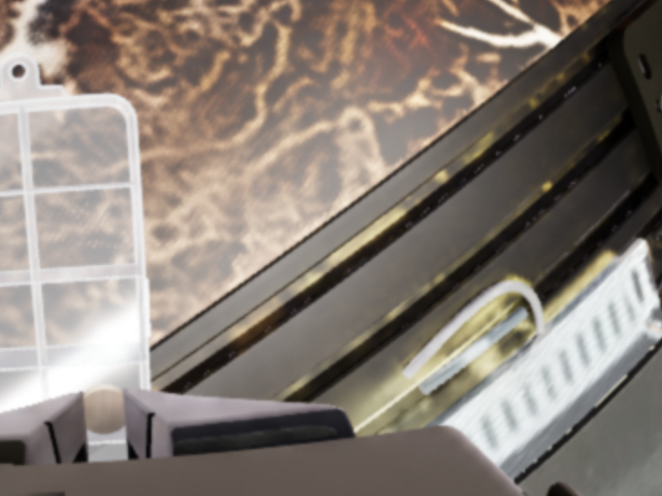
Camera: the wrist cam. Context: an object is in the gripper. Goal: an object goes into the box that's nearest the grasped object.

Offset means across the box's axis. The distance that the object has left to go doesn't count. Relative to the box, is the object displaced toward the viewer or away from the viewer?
Away from the viewer

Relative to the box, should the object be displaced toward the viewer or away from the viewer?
Toward the viewer

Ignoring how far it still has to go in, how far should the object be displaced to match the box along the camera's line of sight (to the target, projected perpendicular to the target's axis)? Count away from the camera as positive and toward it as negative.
-10.2 mm

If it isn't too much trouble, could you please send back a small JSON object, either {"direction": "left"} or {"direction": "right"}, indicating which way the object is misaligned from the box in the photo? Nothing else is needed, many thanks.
{"direction": "right"}

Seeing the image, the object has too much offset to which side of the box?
The right
